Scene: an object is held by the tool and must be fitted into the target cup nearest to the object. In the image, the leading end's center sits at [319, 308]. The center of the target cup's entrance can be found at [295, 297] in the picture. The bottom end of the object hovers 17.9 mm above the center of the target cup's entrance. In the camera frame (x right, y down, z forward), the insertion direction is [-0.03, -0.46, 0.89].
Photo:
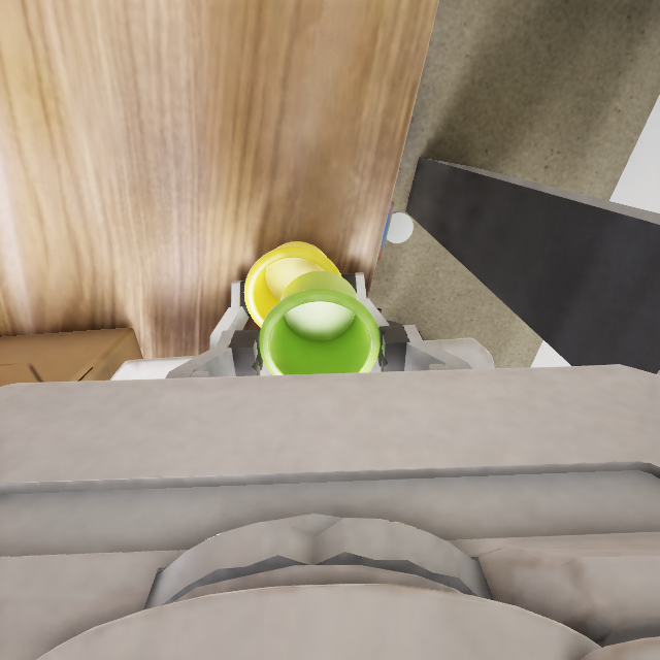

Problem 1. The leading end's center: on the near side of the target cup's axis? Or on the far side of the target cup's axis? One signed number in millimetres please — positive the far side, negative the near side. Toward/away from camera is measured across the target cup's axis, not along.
-3

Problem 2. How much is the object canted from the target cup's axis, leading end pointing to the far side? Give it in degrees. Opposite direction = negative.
-1

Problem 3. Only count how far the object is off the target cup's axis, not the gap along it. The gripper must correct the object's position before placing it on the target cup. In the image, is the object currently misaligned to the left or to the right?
To the right
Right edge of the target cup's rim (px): [336, 300]
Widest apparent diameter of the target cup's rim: 83 px
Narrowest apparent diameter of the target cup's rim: 75 px
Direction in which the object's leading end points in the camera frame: [-0.03, -0.49, 0.87]
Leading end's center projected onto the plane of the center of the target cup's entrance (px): [319, 294]
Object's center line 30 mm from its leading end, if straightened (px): [320, 336]
